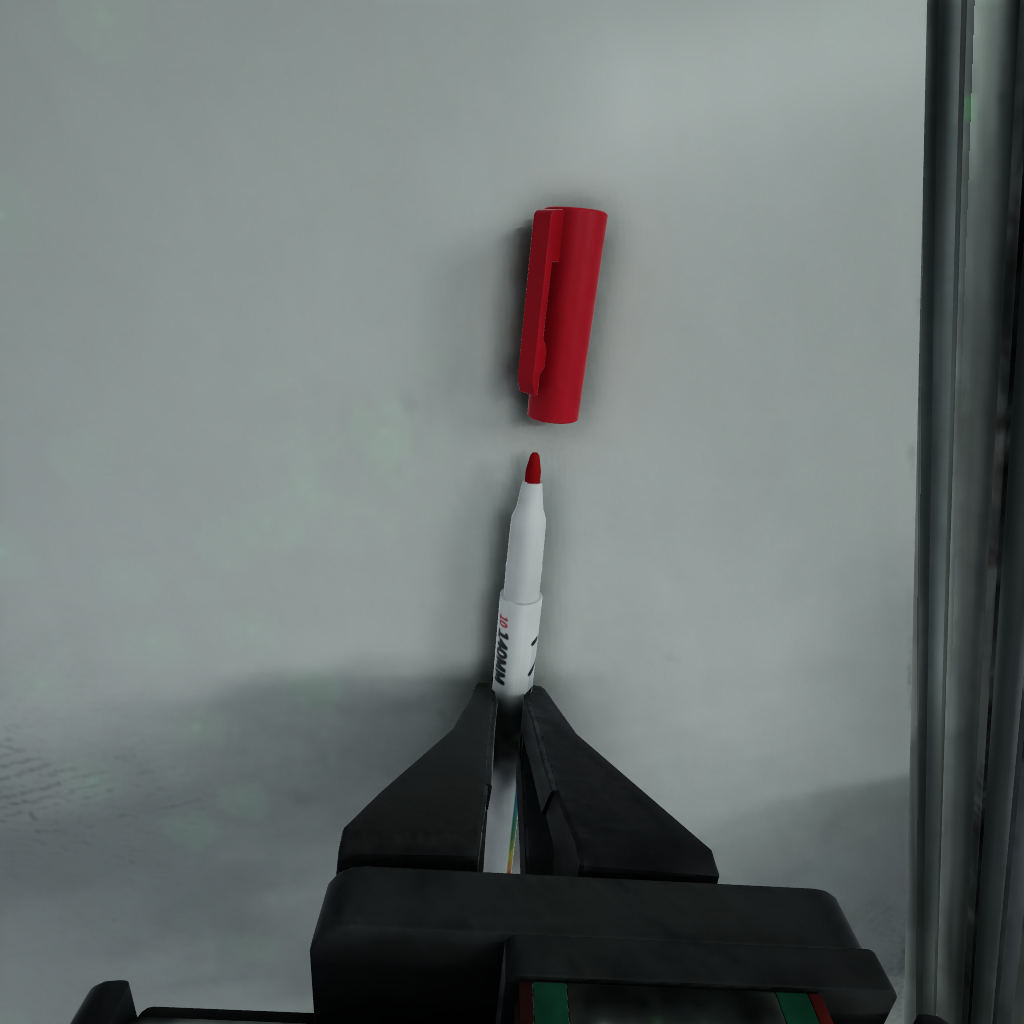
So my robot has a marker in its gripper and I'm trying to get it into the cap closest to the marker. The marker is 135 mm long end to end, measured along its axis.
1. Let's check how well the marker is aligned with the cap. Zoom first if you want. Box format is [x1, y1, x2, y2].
[440, 380, 660, 600]
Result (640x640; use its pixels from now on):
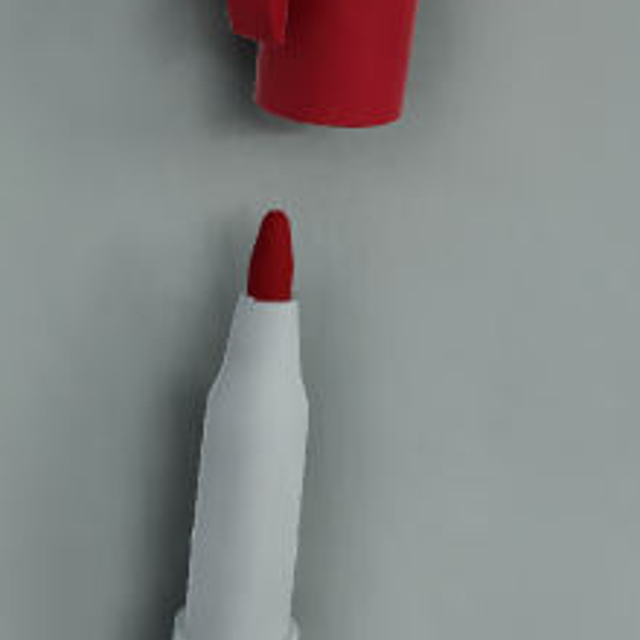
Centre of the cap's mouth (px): [328, 109]
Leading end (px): [276, 210]
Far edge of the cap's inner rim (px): [328, 94]
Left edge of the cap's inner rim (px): [264, 102]
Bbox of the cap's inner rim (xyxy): [265, 93, 391, 125]
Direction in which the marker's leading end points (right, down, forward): [0.08, -0.93, -0.37]
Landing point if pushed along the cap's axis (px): [286, 110]
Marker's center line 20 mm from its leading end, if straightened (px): [252, 453]
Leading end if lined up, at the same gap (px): [317, 208]
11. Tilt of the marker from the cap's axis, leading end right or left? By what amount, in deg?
0.2 degrees left
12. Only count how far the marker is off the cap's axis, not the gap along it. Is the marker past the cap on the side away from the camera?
No
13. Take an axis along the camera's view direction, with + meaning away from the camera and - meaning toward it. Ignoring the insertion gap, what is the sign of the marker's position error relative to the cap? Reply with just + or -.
-
